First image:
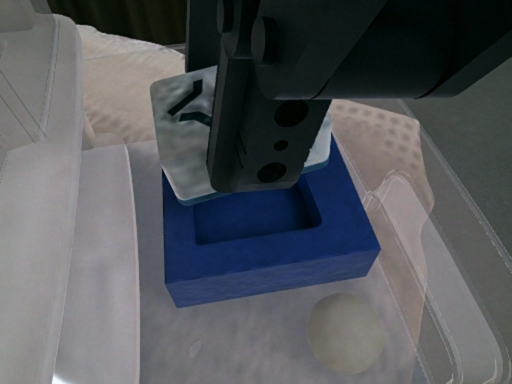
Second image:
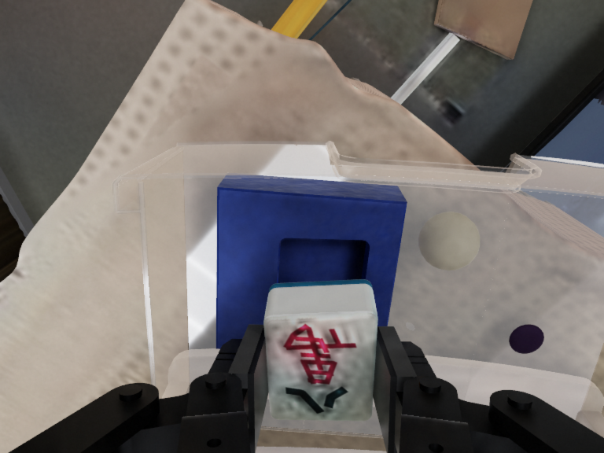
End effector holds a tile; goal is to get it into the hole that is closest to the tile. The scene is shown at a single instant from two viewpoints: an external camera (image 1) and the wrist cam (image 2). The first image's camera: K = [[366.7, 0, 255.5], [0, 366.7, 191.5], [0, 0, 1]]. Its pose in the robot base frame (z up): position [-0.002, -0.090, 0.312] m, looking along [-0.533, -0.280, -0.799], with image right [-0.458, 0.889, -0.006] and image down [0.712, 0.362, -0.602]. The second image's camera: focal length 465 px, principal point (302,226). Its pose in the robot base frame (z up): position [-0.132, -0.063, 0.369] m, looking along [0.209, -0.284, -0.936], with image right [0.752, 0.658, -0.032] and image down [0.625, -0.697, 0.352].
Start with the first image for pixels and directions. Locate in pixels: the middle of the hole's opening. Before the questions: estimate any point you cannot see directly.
(251,195)

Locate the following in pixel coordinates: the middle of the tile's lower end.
(243,146)

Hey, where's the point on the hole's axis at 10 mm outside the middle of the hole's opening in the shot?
(250,178)

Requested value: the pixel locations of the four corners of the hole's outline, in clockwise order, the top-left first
(186,168), (299,153), (323,226), (192,246)

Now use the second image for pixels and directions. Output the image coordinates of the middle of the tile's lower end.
(320,331)

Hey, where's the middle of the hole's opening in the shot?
(319,290)

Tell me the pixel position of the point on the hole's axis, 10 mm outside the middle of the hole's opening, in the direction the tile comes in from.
(320,302)

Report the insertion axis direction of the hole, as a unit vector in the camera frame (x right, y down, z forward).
[0.03, -0.35, 0.94]

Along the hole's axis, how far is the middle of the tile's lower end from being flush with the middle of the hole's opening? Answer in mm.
26.2 mm

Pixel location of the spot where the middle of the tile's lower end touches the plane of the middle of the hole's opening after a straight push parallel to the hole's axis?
(320,294)

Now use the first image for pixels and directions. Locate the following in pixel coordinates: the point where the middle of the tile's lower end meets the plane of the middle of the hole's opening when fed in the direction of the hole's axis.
(245,196)

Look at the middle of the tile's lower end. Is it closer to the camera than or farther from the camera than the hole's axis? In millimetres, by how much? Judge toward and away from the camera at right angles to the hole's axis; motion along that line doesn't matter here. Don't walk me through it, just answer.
0.5 mm closer

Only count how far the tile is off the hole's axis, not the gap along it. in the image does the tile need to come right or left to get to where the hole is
right

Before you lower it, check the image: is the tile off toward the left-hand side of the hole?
Yes

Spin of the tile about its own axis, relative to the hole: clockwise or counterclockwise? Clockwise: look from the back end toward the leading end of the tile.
Counterclockwise

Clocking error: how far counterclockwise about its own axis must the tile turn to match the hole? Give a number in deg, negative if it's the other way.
-5

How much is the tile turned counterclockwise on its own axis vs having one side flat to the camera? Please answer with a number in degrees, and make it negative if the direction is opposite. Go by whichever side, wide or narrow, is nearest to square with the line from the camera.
6

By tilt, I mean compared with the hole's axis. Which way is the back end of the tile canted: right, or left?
It's canted left.

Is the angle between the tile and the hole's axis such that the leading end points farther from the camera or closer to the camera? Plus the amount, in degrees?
1 degree farther
